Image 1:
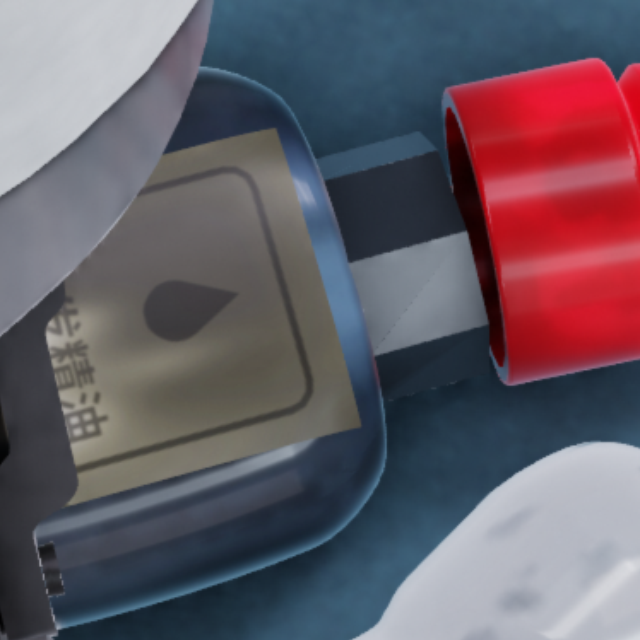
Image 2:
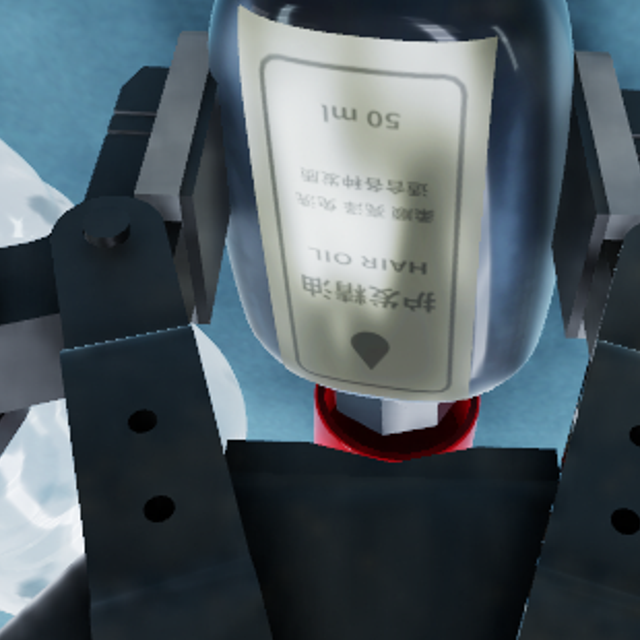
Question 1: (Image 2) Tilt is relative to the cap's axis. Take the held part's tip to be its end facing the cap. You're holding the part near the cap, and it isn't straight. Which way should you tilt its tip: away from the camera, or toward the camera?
toward

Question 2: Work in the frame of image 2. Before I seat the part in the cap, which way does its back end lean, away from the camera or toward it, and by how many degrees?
Toward the camera, by 2 degrees.

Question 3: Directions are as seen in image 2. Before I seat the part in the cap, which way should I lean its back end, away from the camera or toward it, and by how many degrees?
Away from the camera, by 2 degrees.

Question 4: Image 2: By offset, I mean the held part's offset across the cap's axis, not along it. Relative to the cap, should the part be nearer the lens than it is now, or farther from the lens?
Nearer

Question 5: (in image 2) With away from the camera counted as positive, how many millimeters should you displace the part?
-1.8 mm

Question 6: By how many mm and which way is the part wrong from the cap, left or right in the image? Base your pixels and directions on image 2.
0.6 mm left

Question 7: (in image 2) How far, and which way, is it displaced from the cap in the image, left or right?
0.6 mm left

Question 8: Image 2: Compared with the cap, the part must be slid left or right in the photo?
Right

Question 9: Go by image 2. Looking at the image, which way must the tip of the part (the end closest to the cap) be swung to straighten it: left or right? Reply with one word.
left
